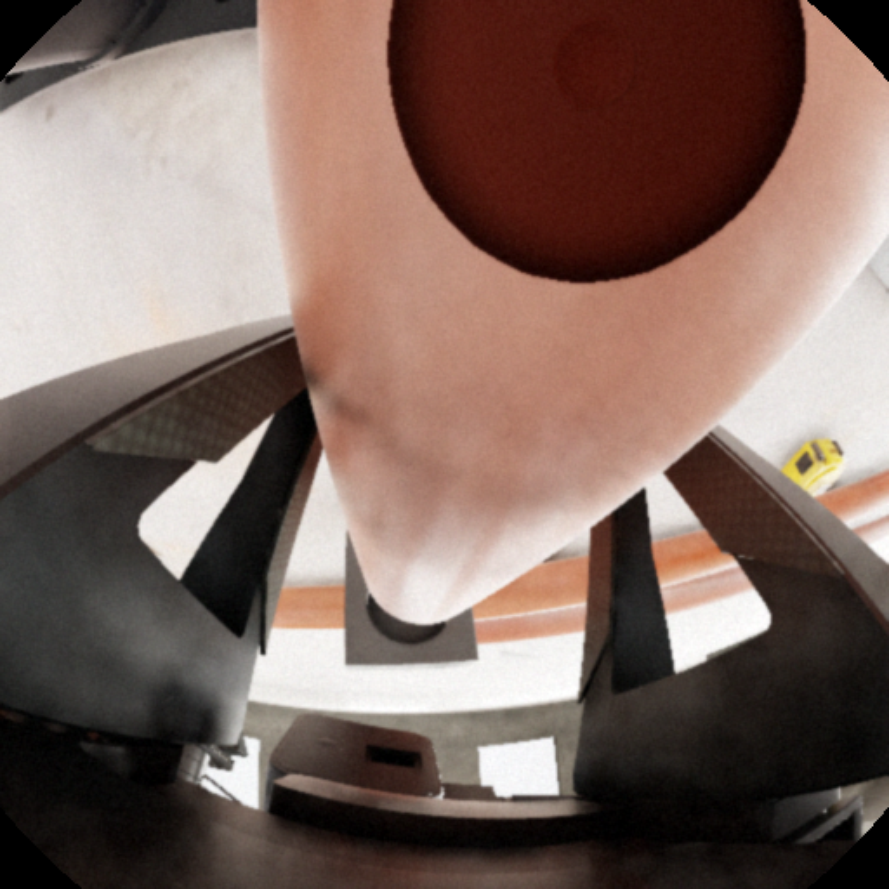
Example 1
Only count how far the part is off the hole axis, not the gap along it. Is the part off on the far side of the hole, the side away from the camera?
No
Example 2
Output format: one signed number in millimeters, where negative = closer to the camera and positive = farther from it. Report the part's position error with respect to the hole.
-11.7
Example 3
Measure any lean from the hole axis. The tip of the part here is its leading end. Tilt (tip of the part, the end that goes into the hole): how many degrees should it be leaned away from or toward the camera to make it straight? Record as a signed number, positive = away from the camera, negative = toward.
-11°
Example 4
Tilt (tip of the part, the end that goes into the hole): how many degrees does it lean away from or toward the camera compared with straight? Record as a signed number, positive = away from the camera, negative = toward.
11°
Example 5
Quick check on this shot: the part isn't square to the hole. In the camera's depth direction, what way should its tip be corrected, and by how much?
Toward the camera, 11°
